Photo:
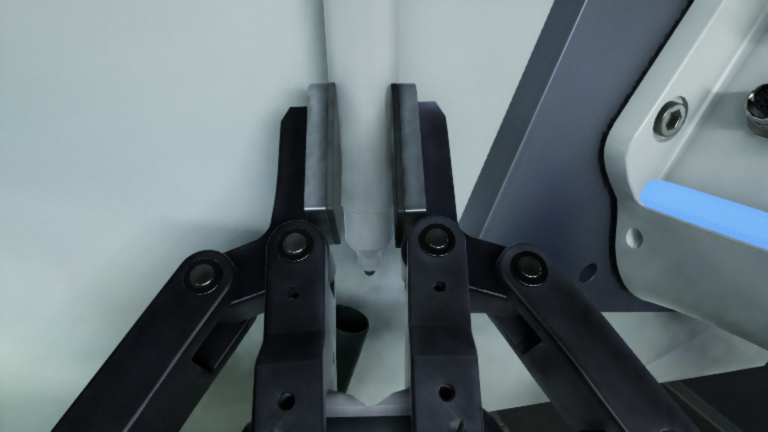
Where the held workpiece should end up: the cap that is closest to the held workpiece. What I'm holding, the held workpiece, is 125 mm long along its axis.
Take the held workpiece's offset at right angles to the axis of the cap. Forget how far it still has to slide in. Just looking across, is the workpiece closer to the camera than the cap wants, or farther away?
farther away
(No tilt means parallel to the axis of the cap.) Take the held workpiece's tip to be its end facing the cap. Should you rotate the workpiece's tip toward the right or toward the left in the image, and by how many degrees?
Toward the left, 16°
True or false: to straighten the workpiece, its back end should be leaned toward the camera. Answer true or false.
false
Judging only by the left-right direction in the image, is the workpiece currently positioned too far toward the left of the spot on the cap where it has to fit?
No
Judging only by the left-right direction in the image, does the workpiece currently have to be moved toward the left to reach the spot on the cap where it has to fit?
Yes
